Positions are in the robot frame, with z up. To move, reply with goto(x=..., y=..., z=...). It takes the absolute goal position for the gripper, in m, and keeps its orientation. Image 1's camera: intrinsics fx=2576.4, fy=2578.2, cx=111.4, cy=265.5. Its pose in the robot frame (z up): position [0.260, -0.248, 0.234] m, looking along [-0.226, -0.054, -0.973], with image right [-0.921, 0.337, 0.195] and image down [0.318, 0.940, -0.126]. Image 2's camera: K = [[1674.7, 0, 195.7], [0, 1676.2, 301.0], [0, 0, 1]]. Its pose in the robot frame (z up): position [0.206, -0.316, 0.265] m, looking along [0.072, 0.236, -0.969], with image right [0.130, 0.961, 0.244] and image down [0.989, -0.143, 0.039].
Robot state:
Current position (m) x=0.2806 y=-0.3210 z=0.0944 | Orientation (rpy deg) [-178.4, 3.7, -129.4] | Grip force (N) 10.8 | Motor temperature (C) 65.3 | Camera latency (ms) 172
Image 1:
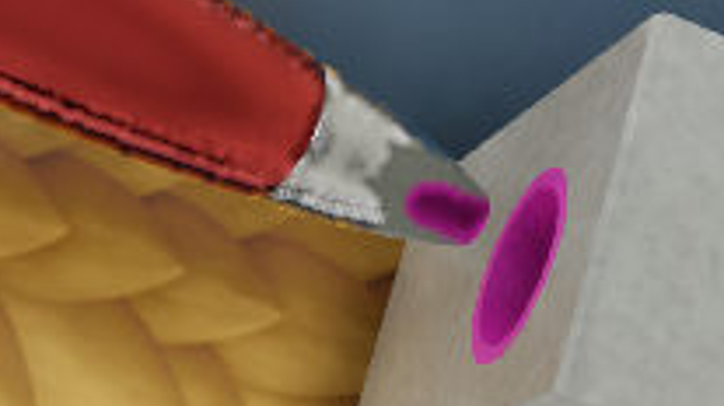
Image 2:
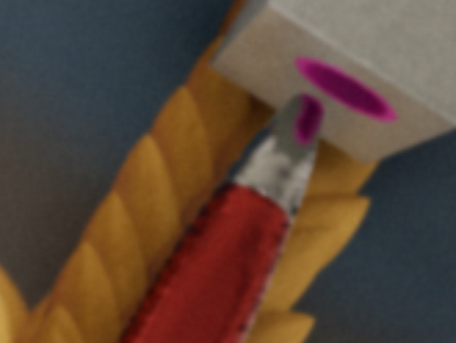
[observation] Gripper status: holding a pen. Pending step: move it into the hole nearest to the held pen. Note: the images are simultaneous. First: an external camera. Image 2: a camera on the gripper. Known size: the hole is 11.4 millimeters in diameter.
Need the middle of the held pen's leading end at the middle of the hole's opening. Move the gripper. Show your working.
Now at x=0.2806 y=-0.3210 z=0.0944
Move by x=-0.0009 y=0.0038 z=0.0023
x: 0.2806 - 0.0009 = 0.2797
y: -0.3210 + 0.0038 = -0.3172
z: 0.0944 + 0.0023 = 0.0967
Answer: goto(x=0.2797, y=-0.3172, z=0.0967)
